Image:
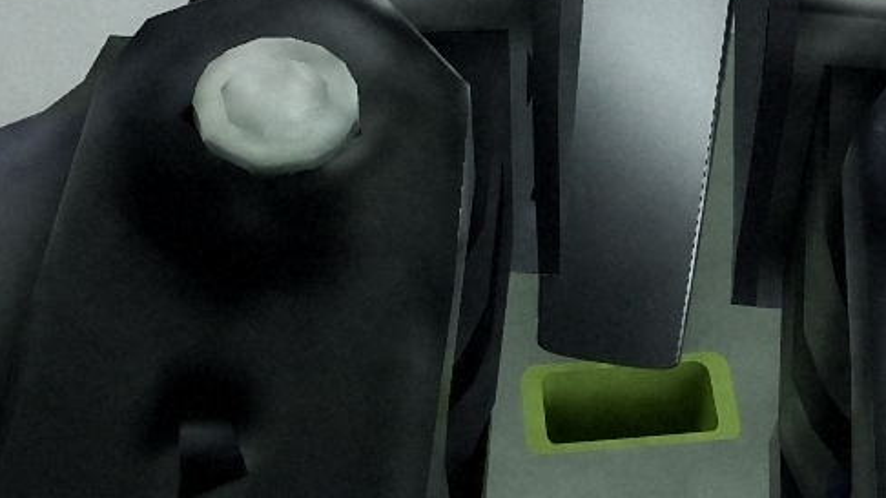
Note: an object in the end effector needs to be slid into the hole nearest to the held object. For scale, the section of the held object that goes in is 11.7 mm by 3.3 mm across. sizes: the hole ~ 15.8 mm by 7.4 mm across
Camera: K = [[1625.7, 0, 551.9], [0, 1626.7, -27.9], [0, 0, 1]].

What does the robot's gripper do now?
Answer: Tilt the object's tail end 4.1° closer to the camera, pivoting on its leading end. Roll it 14.3° counterclockwise, as seen from its tail end. Shift the object 2 mm right and 9 mm farther from the camera. Then slide it straight in.
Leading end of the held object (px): (609, 347)
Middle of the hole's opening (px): (629, 401)
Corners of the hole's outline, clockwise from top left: (540, 373), (707, 360), (720, 430), (547, 444)
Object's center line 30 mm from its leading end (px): (634, 70)
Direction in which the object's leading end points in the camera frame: [-0.03, 0.76, 0.65]
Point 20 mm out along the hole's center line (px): (639, 275)
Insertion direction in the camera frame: [-0.01, 0.71, 0.70]
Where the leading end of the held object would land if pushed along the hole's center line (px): (599, 494)
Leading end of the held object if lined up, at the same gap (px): (641, 249)
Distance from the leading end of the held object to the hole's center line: 10 mm
